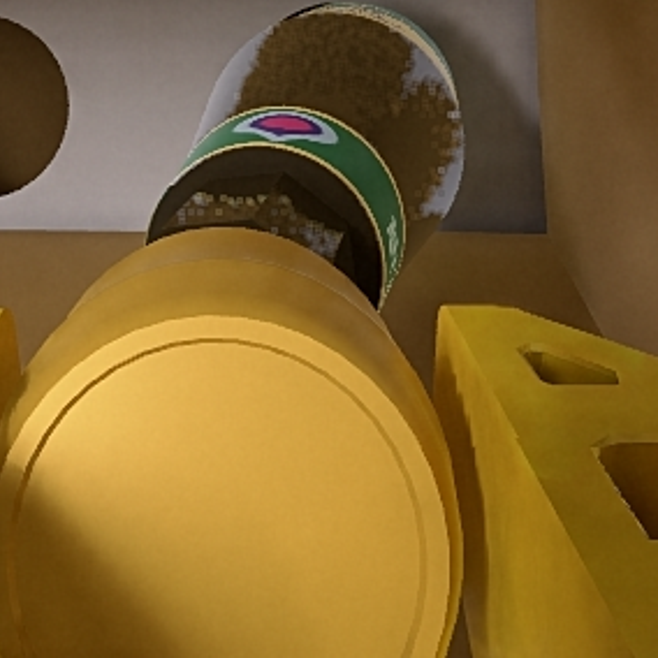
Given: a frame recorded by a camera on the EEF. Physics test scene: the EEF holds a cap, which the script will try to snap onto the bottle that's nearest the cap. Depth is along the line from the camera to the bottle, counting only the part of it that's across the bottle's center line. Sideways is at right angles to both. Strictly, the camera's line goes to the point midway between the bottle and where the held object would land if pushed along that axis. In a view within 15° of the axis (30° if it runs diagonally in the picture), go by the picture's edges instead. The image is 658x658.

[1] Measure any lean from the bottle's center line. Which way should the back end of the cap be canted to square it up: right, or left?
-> It should be canted left.
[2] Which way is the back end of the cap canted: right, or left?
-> It's canted right.
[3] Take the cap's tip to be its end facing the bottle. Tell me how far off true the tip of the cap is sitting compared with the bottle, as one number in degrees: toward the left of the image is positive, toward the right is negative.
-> 5.3°
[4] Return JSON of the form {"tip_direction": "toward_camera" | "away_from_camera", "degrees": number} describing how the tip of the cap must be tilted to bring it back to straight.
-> {"tip_direction": "toward_camera", "degrees": 10.4}
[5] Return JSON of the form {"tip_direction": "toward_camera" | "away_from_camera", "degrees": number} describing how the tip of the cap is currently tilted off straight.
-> {"tip_direction": "away_from_camera", "degrees": 10.4}
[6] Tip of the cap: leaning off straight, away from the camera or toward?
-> Away
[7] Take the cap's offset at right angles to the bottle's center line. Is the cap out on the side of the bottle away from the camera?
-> No
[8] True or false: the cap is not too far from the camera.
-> True
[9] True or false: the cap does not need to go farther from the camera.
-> False
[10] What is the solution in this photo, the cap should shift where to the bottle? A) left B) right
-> A
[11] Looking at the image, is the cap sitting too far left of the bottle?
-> No
